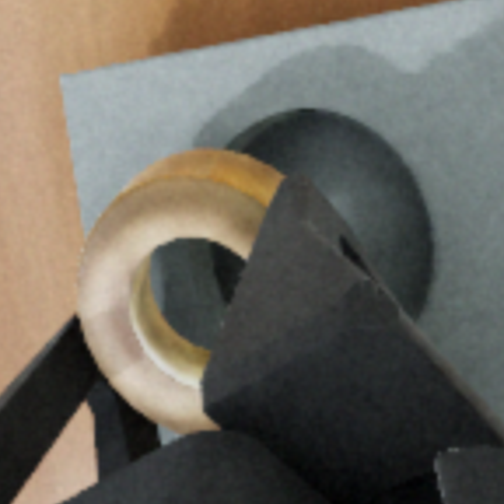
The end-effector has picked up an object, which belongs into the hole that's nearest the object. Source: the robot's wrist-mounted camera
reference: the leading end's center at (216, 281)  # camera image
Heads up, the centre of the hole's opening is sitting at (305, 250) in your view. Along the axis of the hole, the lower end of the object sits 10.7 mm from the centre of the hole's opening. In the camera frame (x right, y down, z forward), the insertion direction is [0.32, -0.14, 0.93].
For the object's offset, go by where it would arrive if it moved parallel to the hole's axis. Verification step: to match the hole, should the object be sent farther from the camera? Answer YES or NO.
NO

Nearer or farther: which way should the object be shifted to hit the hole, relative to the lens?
Nearer

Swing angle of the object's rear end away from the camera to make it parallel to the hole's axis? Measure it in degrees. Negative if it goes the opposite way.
3.1

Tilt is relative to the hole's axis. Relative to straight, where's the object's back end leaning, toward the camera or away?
It's leaning toward the camera.

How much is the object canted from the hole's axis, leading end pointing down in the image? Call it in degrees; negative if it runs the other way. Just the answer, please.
-15.3

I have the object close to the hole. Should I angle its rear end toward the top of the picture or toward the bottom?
Top

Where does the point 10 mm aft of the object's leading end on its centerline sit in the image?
(203, 303)

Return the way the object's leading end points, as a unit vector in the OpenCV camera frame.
[0.18, -0.37, 0.91]

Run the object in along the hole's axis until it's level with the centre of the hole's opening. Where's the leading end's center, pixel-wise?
(237, 274)

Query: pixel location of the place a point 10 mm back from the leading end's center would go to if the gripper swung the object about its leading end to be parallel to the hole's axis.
(194, 289)
